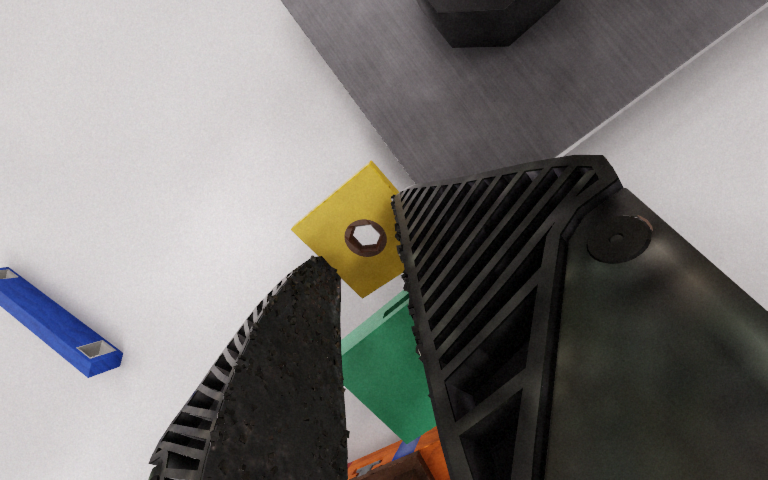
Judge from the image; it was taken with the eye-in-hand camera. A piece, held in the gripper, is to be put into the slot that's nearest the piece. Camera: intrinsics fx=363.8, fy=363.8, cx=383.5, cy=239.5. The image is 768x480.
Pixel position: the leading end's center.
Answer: (400, 271)
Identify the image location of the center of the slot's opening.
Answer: (418, 288)
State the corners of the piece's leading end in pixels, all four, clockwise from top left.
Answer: (364, 292), (442, 240), (442, 247), (362, 299)
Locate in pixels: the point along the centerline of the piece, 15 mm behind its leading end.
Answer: (363, 232)
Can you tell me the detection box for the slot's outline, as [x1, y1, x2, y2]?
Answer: [382, 255, 456, 319]
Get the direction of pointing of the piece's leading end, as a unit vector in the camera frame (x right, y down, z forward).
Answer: [0.65, 0.69, 0.31]
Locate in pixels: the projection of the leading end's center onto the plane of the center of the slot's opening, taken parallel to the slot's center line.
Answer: (422, 293)
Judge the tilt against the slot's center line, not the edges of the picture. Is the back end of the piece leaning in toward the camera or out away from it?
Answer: toward
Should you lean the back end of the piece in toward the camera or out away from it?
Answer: away
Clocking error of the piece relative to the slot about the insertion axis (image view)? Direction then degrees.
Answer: CW 6 deg
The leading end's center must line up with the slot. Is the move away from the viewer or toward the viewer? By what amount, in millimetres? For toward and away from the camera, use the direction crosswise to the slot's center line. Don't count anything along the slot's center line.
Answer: 7 mm away
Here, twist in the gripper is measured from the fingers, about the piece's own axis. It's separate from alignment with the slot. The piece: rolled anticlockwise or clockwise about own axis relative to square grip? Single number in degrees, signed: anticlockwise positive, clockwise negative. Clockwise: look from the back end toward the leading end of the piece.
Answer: -1
